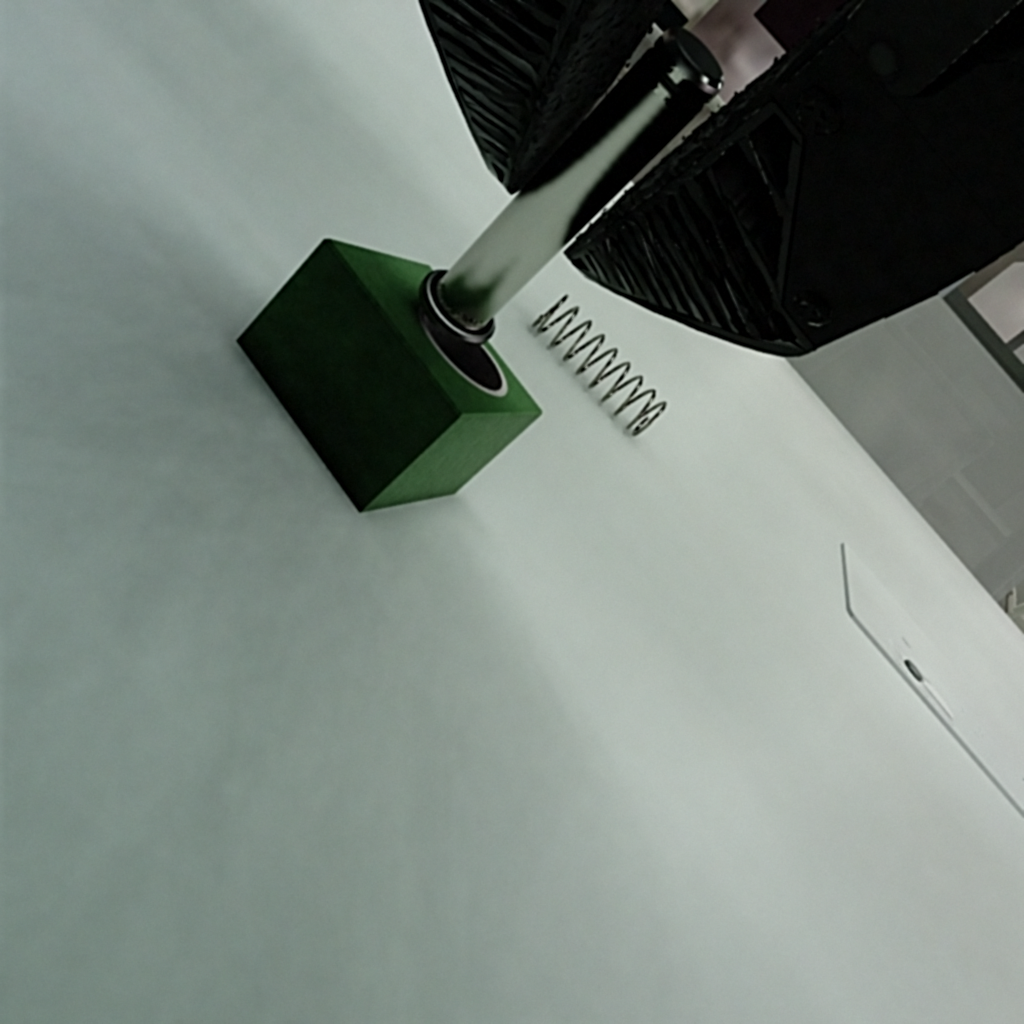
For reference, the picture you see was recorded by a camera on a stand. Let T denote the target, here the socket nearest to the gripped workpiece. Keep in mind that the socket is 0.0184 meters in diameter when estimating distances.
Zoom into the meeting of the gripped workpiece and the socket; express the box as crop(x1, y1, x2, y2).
crop(300, 80, 700, 480)
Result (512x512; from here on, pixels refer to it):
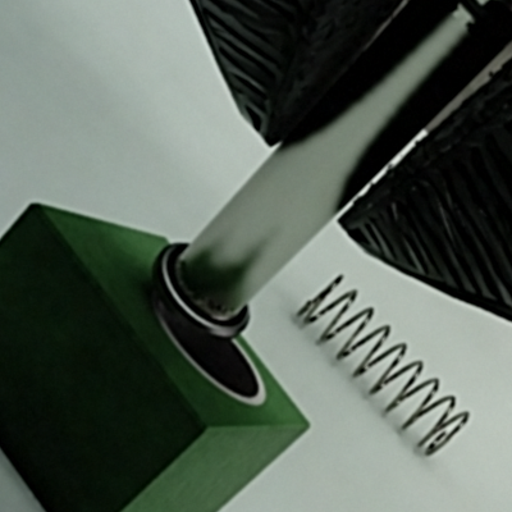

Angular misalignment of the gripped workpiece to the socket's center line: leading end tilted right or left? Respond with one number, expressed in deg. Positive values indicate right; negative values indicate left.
0.3

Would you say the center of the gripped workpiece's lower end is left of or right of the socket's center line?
Left

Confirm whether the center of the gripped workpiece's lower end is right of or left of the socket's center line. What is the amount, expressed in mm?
Left, 6 mm

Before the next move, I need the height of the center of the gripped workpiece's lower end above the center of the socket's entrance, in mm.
4 mm

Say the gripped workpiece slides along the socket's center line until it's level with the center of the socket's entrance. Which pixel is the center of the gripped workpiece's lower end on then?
(180,313)

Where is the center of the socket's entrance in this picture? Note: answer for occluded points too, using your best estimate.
(210,345)

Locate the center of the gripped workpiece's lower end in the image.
(198,296)

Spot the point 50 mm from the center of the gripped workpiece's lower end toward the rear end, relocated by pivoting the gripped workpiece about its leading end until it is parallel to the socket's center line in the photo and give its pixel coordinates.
(481,6)

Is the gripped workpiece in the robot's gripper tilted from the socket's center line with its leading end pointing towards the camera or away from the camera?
Away

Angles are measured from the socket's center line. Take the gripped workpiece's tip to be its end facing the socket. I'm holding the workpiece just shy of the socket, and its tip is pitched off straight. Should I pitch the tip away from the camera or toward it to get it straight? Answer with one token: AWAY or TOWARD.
TOWARD

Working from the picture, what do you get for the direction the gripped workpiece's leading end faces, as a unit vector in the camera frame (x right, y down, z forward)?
[-0.60, 0.45, 0.66]

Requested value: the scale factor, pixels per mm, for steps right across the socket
7.4
